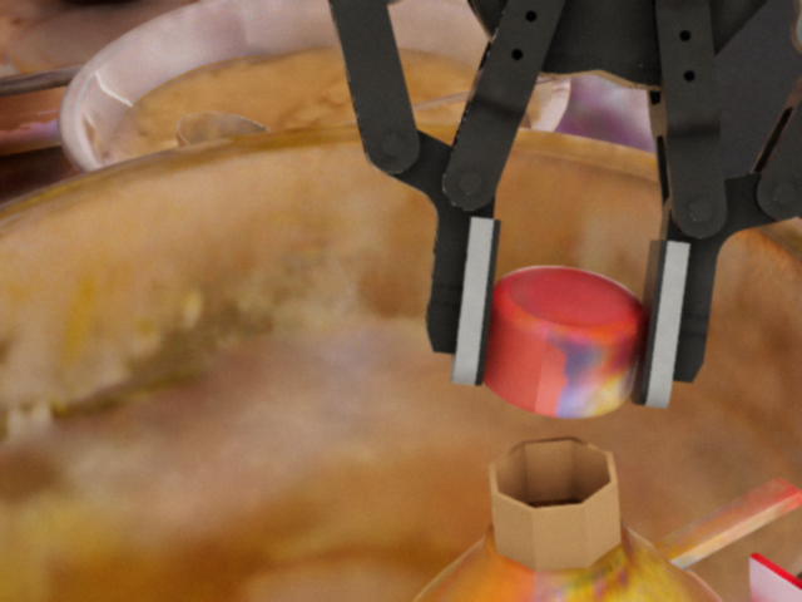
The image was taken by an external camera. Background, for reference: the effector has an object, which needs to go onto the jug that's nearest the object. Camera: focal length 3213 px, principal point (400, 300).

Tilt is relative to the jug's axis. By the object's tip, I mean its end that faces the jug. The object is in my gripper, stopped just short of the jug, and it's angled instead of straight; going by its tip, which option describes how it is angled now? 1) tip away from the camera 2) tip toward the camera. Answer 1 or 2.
2
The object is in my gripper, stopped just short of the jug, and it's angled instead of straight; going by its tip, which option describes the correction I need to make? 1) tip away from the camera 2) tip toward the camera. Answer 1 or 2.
1
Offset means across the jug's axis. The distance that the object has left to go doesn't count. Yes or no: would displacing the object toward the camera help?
Yes
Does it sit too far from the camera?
Yes.
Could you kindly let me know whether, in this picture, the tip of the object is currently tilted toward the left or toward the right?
The tip is tilted toward the left.
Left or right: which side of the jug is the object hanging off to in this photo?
right
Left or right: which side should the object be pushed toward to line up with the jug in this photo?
left
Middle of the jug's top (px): (552, 473)
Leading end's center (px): (554, 381)
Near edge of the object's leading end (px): (558, 420)
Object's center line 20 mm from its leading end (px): (567, 305)
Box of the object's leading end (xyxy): [478, 344, 631, 420]
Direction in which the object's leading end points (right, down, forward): [-0.12, 0.88, 0.46]
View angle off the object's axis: 62°
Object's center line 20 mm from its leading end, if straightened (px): (550, 307)
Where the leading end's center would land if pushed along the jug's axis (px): (556, 413)
